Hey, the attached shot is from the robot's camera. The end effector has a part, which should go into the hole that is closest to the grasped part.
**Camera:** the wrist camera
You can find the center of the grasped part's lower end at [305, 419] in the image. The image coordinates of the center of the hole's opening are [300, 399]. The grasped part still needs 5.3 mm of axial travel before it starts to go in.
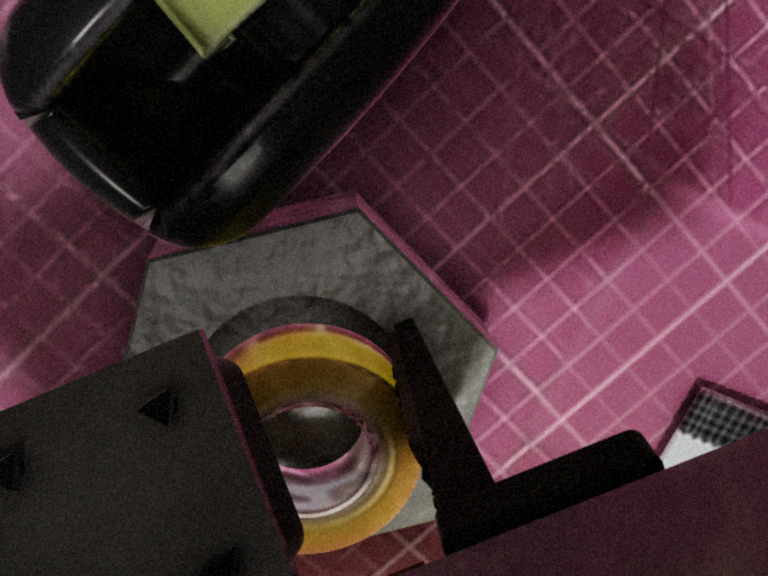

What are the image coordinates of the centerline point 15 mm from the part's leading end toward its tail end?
[308, 459]

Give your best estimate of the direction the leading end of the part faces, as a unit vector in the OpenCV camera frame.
[-0.12, -0.39, 0.91]

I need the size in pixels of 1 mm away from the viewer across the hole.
4.2

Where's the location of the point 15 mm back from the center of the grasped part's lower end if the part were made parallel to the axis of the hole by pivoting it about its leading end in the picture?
[305, 454]

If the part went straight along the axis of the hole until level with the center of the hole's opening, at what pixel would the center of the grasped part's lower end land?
[305, 407]

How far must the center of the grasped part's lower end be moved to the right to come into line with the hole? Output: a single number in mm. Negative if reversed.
-1.0

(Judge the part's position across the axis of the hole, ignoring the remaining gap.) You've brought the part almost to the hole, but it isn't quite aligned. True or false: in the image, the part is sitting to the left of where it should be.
False

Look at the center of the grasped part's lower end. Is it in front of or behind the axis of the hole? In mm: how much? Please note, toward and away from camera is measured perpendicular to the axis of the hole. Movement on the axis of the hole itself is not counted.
Behind, 2.0 mm

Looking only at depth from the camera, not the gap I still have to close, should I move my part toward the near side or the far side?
Toward the near side.

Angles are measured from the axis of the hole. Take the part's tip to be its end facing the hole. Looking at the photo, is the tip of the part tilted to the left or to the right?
To the left.

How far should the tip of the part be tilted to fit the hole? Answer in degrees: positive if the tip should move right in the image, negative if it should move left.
+2°

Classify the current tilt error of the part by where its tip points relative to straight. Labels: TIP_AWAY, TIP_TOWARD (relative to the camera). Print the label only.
TIP_TOWARD

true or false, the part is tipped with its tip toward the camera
true
